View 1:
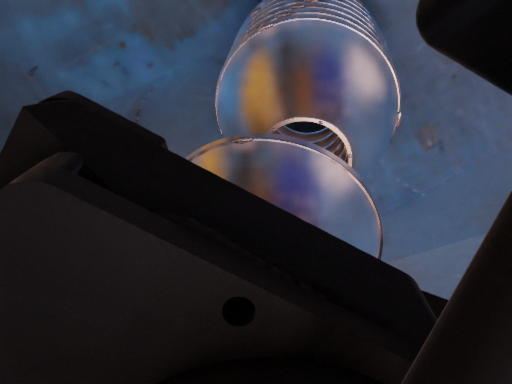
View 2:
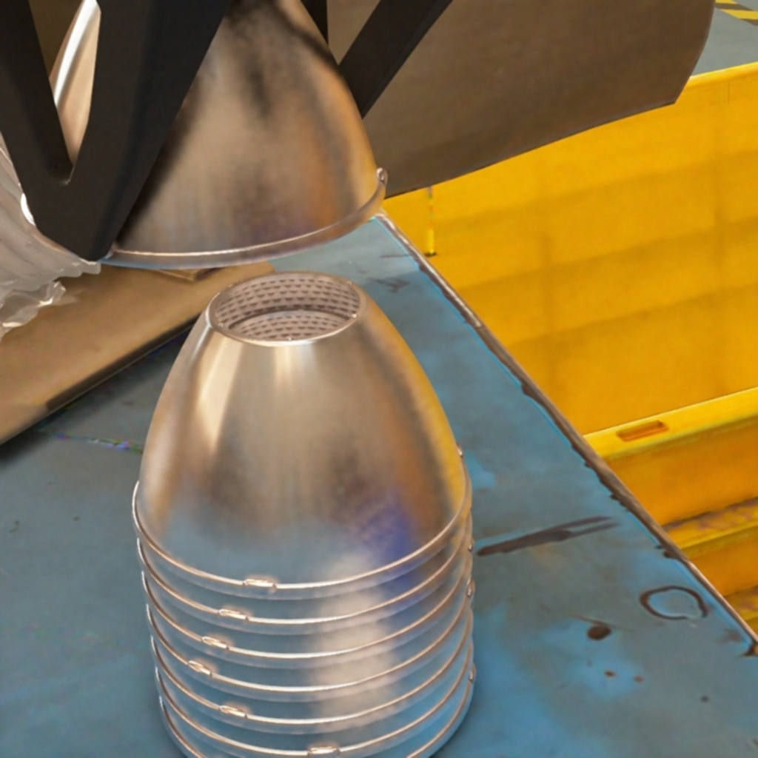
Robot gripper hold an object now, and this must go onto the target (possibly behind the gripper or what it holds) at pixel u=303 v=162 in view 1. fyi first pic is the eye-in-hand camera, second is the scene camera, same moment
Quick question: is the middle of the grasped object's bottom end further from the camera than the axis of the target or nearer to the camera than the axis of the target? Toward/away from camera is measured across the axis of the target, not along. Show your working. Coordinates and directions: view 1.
View 1: leading end at (266, 237), target at (303, 162)
View 2: leading end at (204, 197), target at (287, 304)
Let g be the gap along the axis, d the offset away from view 1's camera, and s the offset to the right in view 1
s ≈ -9.2 mm
In view 1 it looks 23.8 mm out along the axis: 0.47 g + 0.88 d + 0.05 s = 23.8
In view 2 it looks 22.3 mm out along the axis: 0.9 g + 0.12 d - 0.42 s = 22.3
Solving: g = 18.1 mm, d = 17.9 mm
Final answer: Further
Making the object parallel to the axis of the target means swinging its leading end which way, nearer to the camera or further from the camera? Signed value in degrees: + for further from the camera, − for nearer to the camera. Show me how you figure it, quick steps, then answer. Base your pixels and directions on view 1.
If it were straight, the object would be seen about 36° from end-on
It's seen about 36° from end-on
Its back end leans 36 - 36 = 0°
Final answer: 0
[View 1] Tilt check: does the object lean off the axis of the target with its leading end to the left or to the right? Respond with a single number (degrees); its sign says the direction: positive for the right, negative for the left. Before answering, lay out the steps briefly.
Leading end at (266, 237)
10 mm back along its center line: (262, 256)
If it were straight, that would be at (263, 257)
The difference has a component of 0.9 px to the left
At about 3.38 px/mm, that's 0.9 / 3.38 = 0.3 mm
Its back end leans asin(0.3 / 10) = 2° that way, so its leading end points to the right
Final answer: 2
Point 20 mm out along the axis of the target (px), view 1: (301, 194)
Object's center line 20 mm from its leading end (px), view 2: (196, 98)
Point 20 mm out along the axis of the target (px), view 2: (280, 210)
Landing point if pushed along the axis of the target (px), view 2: (213, 280)
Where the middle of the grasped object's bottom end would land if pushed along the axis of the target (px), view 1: (270, 205)
